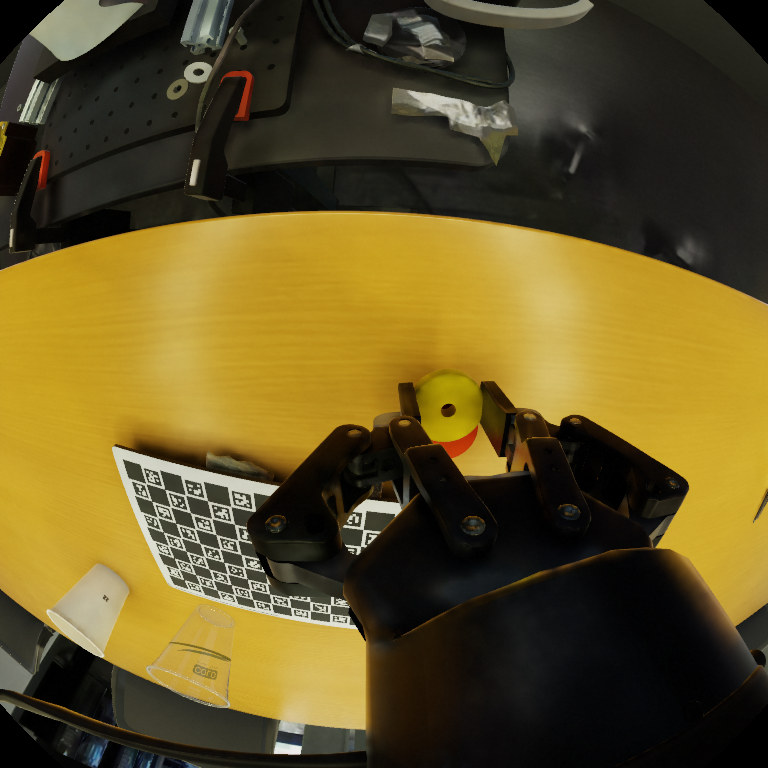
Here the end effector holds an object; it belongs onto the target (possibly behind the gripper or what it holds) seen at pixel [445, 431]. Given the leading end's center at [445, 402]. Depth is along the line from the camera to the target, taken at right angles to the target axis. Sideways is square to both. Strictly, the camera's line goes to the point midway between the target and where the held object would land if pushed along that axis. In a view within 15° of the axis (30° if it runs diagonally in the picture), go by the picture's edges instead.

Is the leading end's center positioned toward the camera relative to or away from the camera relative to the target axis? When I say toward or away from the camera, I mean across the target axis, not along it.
Toward
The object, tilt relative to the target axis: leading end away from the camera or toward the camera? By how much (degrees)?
4 degrees toward
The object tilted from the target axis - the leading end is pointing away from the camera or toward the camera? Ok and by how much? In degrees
4 degrees toward
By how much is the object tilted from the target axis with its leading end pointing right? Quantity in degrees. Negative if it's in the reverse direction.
0
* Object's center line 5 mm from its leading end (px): [446, 406]
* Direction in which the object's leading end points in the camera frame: [-0.02, -0.39, 0.92]
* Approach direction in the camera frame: [0.01, -0.33, 0.94]
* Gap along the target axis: 3.7 mm
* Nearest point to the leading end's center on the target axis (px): [446, 434]
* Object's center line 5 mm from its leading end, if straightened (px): [446, 406]
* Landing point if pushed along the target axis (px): [443, 399]
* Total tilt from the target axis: 4 degrees
